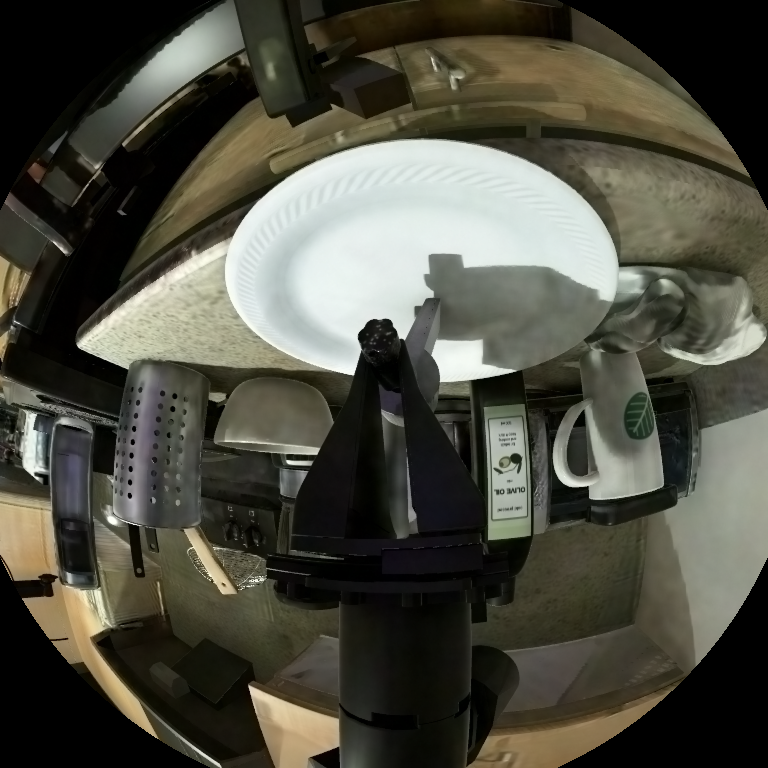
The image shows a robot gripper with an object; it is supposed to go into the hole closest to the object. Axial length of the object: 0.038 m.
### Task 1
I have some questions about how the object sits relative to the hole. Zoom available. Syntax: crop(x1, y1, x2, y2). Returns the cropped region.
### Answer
crop(340, 330, 450, 440)
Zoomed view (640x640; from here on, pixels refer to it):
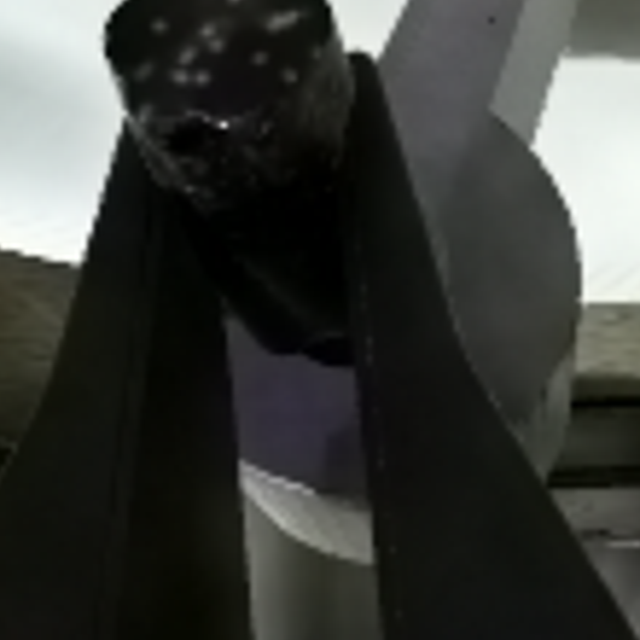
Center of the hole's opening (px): [358, 276]
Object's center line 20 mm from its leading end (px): [262, 156]
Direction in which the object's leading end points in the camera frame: [0.18, 0.39, 0.90]
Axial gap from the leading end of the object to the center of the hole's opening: 11 mm
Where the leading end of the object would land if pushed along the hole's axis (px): [319, 308]
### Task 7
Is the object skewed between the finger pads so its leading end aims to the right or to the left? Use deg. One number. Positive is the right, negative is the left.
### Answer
-1
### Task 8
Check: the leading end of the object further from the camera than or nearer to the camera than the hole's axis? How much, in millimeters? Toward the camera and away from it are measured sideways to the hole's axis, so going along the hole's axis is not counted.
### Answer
2 mm nearer
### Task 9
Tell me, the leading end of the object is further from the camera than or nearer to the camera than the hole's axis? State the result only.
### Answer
Nearer
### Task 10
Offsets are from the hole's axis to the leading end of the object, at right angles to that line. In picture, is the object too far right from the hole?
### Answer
No
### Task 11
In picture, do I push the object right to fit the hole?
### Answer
Yes
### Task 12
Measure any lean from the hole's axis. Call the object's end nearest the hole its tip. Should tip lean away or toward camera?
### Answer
away
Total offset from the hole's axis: 5 mm
